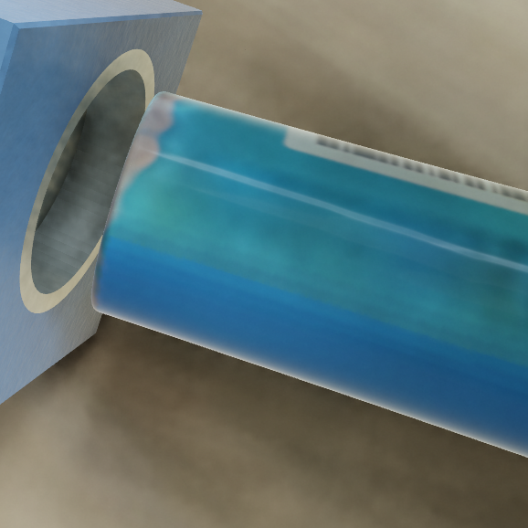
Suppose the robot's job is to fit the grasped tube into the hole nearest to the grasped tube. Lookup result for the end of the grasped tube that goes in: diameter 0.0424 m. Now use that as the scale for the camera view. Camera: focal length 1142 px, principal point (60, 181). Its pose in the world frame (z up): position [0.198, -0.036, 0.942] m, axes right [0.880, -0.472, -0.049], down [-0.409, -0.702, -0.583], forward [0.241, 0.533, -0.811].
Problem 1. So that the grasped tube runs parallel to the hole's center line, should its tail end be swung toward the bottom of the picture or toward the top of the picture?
down
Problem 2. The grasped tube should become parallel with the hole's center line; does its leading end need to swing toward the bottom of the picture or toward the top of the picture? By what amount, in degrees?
6° up
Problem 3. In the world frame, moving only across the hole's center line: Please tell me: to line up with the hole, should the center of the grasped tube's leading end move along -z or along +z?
-z
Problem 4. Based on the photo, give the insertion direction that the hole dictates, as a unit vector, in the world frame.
[-0.54, 0.84, 0.00]
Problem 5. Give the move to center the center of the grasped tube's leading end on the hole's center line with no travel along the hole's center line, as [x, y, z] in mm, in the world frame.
[0.8, 0.5, -0.7]
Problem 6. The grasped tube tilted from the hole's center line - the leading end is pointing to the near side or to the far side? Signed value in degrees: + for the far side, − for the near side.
-9
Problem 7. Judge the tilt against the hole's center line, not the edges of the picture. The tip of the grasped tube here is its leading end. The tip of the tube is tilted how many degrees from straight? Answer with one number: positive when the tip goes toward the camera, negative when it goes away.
+9°
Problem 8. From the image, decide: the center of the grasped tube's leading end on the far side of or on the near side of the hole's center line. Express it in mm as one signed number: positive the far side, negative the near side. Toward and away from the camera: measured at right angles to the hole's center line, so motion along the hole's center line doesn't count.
-1.1
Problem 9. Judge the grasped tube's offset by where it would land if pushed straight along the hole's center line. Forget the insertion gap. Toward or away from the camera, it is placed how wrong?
Too much toward the camera
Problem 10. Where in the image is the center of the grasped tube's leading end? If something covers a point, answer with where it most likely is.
(125, 199)
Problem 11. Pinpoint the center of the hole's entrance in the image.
(91, 183)
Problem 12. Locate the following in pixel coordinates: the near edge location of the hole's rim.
(55, 167)
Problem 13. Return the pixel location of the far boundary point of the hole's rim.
(121, 195)
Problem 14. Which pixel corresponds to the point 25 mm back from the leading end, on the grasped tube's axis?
(256, 239)
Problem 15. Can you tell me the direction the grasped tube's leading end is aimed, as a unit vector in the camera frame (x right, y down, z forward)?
[-0.94, -0.29, 0.17]
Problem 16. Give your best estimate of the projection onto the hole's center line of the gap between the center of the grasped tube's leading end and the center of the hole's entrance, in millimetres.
7.6
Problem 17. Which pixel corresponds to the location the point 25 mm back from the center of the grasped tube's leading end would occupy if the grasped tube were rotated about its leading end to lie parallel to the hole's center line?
(250, 252)
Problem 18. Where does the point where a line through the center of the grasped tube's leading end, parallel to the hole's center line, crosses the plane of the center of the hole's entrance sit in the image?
(89, 184)
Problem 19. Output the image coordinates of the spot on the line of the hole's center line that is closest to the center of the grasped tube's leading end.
(127, 198)
